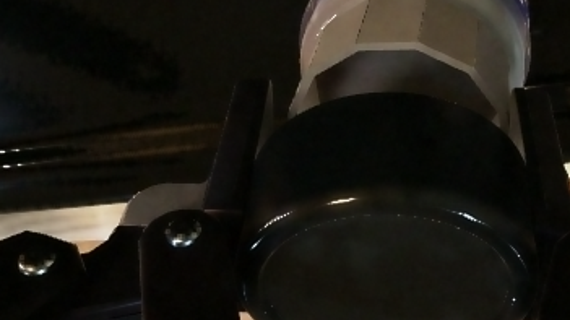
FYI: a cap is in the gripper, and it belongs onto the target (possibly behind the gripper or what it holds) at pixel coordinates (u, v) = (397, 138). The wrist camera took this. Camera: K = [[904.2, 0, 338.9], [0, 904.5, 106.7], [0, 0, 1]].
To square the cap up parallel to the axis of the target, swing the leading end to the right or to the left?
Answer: right
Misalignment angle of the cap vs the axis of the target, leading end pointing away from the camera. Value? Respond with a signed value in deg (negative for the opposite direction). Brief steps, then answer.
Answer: Leading end at [391, 186]
20 mm back along its center line: [386, 289]
If it were straight, that would be at [373, 272]
The difference has a component of 15.4 px further from the camera
At about 4.85 px/mm, that's 15.4 / 4.85 = 3.2 mm
Its back end leans asin(3.2 / 20) = 9° that way, so its leading end points nearer to the camera
So: -9
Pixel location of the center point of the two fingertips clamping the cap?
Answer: [390, 120]
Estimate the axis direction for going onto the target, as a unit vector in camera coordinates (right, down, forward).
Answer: [0.17, -0.56, 0.81]
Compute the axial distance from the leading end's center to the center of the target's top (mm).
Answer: 12.8
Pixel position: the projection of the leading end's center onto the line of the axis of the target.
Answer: [387, 183]
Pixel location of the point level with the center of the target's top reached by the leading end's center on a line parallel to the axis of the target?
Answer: [400, 140]
